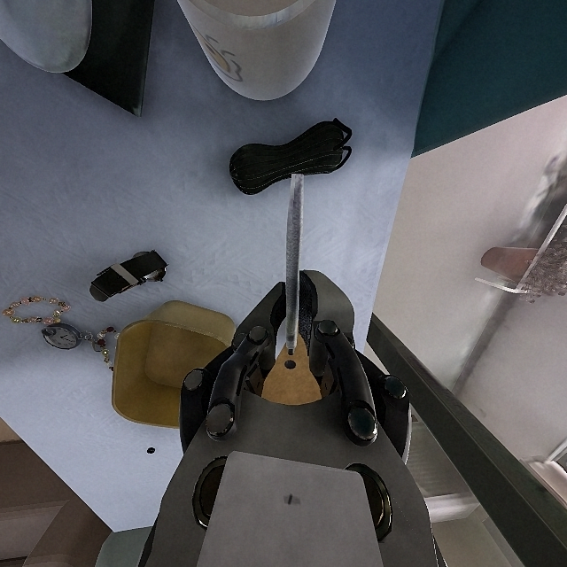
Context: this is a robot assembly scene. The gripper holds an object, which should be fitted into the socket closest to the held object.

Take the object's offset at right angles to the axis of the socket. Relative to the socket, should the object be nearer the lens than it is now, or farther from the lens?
Nearer
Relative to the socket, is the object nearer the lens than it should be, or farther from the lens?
Farther
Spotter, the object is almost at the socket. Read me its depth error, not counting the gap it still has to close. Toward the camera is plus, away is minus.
-4 mm
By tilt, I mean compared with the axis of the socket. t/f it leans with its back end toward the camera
true
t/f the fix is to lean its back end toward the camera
false
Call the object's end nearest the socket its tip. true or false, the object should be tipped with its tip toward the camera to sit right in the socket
true
